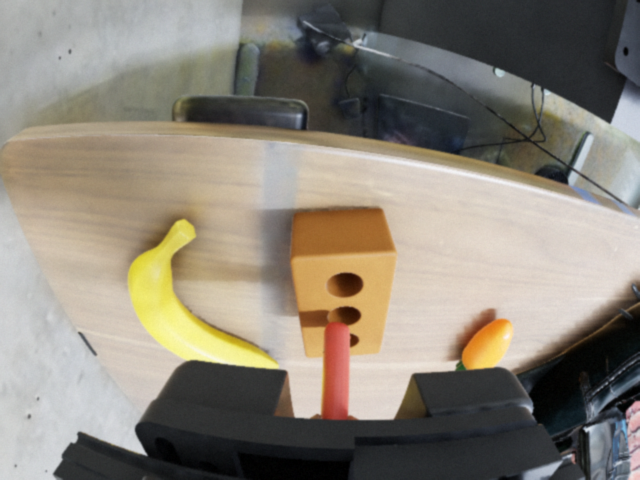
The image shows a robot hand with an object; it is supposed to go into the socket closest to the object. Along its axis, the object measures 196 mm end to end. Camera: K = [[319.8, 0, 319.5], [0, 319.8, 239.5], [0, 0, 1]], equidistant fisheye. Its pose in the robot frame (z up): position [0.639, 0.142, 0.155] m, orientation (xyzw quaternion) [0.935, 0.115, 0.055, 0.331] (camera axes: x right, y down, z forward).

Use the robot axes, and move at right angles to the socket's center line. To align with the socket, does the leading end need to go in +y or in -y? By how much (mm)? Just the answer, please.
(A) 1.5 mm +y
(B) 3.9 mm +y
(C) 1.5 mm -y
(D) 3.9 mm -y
A
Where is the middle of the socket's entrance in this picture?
(344, 316)
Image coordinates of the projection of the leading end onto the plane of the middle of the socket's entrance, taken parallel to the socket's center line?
(336, 317)
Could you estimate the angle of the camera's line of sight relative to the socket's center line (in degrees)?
53.3
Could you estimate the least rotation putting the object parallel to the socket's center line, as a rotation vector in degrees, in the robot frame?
[-3, 8, 0]
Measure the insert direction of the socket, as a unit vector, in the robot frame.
[0.00, 0.00, -1.00]
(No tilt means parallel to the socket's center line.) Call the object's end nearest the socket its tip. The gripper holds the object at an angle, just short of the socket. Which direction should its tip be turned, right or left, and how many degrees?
Left, 9.0 degrees
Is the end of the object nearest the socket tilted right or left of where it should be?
right
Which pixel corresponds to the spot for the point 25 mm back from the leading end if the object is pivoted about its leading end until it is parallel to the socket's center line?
(339, 362)
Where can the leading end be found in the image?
(337, 325)
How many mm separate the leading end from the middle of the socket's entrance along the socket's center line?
5.9 mm
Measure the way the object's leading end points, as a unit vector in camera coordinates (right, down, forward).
[0.13, -0.64, 0.76]
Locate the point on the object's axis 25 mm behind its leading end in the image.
(332, 362)
